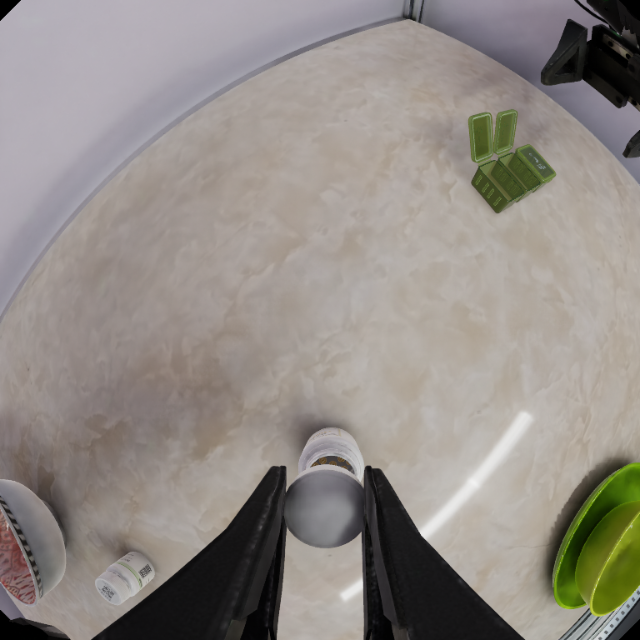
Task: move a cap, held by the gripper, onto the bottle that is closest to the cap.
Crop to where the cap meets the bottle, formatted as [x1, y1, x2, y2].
[250, 400, 400, 550]
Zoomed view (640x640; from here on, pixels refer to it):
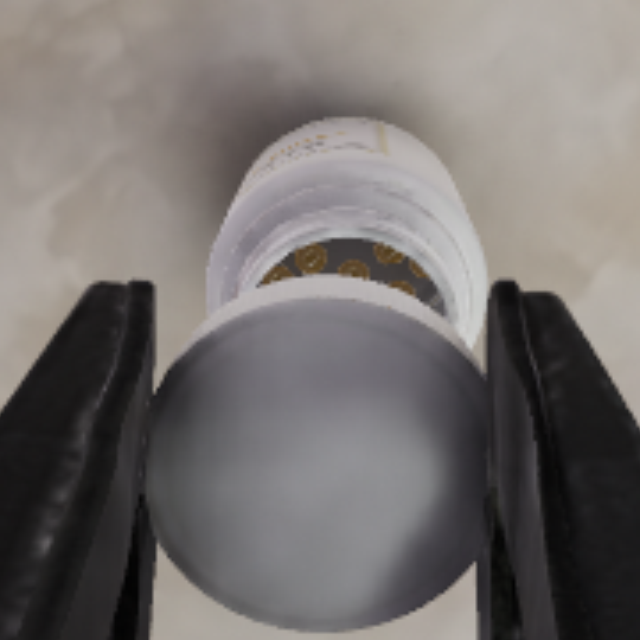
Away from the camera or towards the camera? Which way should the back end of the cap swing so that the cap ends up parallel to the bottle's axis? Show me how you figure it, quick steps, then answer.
If it were straight, the cap would be seen about 22° from end-on
It's seen about 14° from end-on
Its back end leans 22 - 14 = 8° towards the camera, so its leading end points away from the camera
So: Away
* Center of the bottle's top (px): (346, 333)
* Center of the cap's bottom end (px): (325, 433)
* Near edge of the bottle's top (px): (349, 225)
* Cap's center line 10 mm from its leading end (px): (323, 463)
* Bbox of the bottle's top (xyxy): [232, 227, 458, 433]
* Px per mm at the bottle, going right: 9.4
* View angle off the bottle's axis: 17 degrees
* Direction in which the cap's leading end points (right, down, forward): [0.03, 0.34, 0.94]
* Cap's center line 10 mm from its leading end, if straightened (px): (322, 478)
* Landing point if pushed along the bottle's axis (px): (330, 335)
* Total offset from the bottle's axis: 1.7 mm
